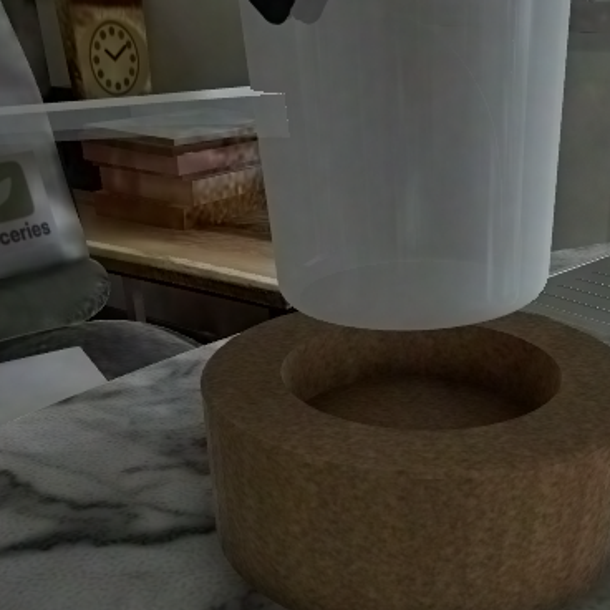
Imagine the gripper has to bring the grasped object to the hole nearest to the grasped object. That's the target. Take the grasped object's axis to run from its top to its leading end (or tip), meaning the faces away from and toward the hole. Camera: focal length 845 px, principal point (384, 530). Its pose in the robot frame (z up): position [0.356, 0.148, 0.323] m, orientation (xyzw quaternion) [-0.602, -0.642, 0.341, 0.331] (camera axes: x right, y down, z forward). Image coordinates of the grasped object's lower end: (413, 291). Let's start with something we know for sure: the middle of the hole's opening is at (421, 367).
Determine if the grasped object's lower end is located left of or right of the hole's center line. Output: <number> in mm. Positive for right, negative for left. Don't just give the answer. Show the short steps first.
Leading end at (413, 291), hole at (421, 367)
Gap along the axis ≈ 14.7 mm
Pushed straight in, it lands at (410, 373)
Its miss has a component of 11.1 px left
Scale that way ≈ 5.6 px/mm
Offset = 11.1 / 5.6 = 2.0 mm
Answer: -2.0
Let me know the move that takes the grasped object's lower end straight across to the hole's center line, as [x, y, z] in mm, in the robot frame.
[-2.9, 1.9, 0.0]
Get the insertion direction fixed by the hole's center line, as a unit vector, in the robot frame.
[0.00, 0.00, -1.00]
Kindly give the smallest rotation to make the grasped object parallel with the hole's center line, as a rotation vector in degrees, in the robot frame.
[-3, 1, 0]
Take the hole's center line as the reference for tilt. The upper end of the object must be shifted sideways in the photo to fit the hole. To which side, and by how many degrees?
Right, 3°
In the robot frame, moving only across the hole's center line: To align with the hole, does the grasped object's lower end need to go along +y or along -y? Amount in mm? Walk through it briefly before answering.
Move right ≈ 2.0 mm, along [-0.01, 1.00, 0.00]
Move farther from the camera ≈ 2.9 mm, along [-1.00, -0.01, 0.00]
y: 2.0 × 1.0 + 2.9 × -0.01 = 2.0 mm
Answer: +y, 2.0 mm
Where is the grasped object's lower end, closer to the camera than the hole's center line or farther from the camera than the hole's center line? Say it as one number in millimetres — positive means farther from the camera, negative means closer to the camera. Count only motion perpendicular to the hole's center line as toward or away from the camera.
-2.9
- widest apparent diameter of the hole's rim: 280 px
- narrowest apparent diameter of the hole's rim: 110 px
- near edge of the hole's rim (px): (420, 430)
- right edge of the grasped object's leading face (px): (543, 288)
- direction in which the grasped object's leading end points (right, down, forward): [0.04, 0.84, 0.54]
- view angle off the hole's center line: 68°
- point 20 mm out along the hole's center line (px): (426, 255)
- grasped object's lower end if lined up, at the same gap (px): (425, 286)
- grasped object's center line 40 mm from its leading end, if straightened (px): (422, 12)
